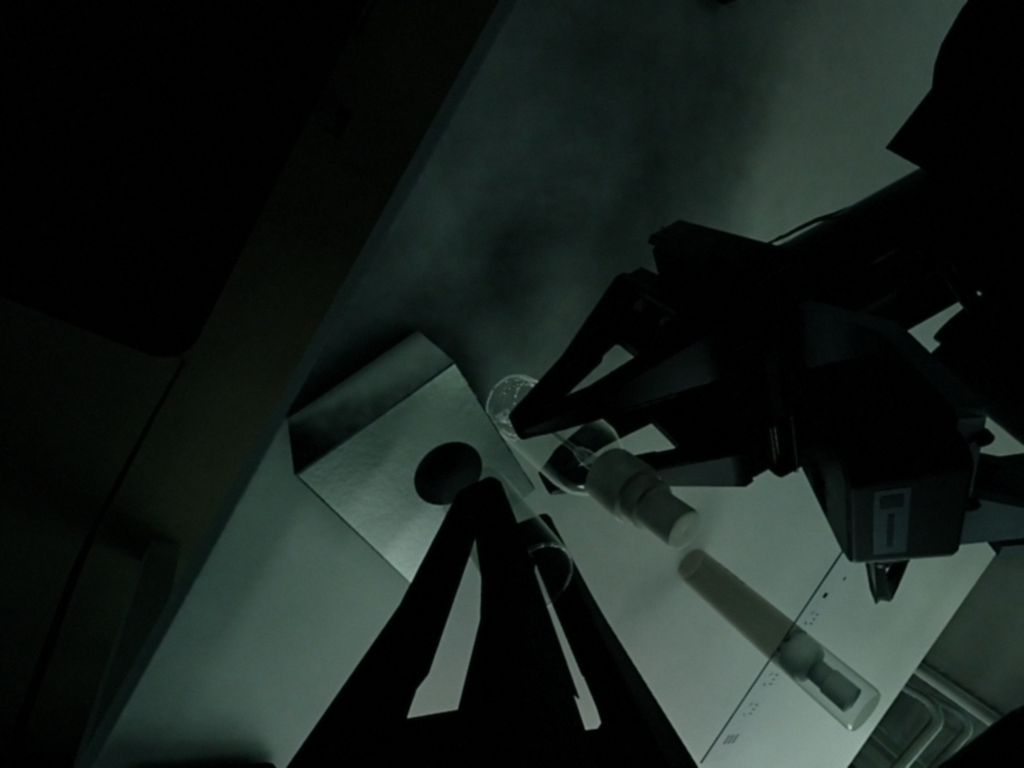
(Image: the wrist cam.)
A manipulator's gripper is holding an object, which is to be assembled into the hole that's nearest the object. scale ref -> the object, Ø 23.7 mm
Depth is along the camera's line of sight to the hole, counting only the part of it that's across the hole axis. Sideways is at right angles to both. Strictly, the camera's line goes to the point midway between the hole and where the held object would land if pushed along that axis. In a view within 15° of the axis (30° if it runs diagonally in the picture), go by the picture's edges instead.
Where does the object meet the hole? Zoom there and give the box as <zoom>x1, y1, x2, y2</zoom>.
<zoom>360, 360, 550, 550</zoom>
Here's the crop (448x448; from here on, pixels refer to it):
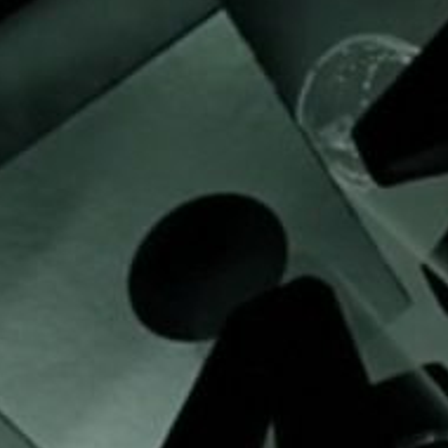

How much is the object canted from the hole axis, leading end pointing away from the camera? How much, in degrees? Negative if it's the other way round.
1.0

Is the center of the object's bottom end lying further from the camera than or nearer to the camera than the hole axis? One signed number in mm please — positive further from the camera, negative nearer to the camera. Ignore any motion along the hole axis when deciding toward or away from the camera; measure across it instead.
-3

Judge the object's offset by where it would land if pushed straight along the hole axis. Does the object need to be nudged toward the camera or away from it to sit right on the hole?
Away from it

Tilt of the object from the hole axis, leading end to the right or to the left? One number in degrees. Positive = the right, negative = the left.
0.0

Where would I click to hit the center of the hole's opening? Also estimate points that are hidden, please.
(210, 269)

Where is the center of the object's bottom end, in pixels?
(275, 328)

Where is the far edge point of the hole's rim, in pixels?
(248, 322)

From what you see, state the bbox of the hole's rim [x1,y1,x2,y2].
[128, 193, 287, 342]

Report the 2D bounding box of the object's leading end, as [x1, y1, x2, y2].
[195, 252, 351, 400]

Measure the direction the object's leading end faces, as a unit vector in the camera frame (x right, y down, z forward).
[-0.45, -0.32, 0.84]

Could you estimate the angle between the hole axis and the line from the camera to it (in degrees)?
36.9°

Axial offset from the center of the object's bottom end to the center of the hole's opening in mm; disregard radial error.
24 mm
